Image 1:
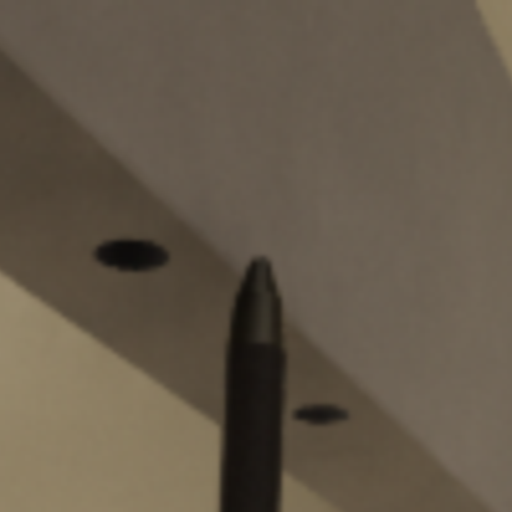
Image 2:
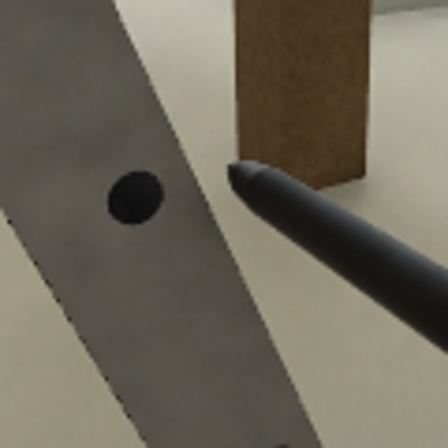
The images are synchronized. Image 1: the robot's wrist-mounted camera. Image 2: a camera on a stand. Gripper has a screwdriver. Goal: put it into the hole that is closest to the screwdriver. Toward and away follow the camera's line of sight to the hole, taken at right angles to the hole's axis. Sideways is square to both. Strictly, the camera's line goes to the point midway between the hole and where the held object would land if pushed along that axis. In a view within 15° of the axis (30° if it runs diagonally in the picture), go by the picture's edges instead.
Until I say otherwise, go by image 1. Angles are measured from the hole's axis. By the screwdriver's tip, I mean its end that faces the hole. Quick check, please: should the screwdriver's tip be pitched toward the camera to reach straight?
Yes
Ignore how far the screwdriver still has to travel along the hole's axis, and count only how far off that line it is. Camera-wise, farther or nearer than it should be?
Nearer
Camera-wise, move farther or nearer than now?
Farther
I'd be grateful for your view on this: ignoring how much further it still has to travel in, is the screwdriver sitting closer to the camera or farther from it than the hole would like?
closer
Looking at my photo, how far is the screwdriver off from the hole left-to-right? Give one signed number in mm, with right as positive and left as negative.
+9.6 mm
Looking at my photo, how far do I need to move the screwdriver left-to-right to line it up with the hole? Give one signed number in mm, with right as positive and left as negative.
-9.6 mm
